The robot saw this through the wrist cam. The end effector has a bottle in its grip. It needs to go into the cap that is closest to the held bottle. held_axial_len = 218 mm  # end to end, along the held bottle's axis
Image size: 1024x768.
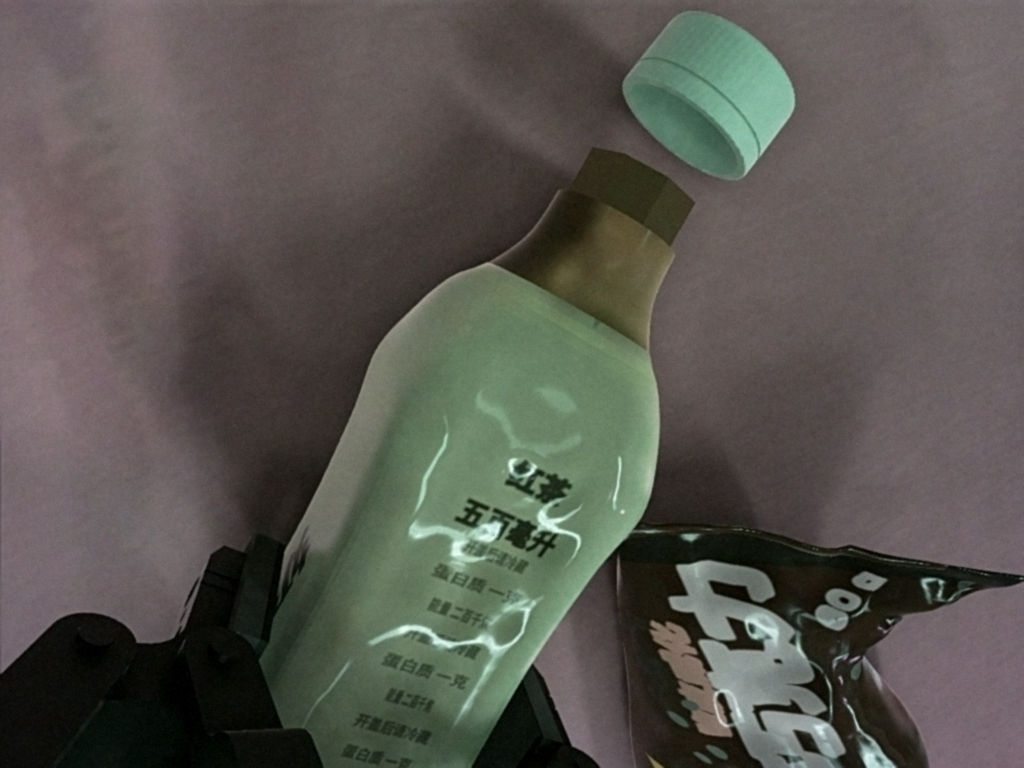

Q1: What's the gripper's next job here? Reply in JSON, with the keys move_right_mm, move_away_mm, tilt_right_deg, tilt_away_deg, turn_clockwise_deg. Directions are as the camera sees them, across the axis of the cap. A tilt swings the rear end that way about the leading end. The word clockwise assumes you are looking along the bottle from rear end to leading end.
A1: {"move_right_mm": 0.2, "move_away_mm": -4.6, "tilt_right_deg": -9, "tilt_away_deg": 0, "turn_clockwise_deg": 0}
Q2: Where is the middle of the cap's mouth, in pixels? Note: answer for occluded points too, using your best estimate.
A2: (682, 130)
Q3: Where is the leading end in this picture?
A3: (641, 180)
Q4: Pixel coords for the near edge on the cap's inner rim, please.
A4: (698, 110)
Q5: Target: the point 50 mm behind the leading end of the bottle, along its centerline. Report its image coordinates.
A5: (524, 386)
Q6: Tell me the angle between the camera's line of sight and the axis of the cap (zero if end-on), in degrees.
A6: 71.5°
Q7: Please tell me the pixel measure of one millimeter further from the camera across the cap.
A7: 1.7
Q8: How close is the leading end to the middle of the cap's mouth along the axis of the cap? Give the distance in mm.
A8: 11.5 mm
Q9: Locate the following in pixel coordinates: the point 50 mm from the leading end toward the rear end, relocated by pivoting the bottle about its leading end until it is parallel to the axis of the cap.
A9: (496, 367)
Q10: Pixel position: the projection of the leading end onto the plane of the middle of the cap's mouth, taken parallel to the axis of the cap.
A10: (676, 135)
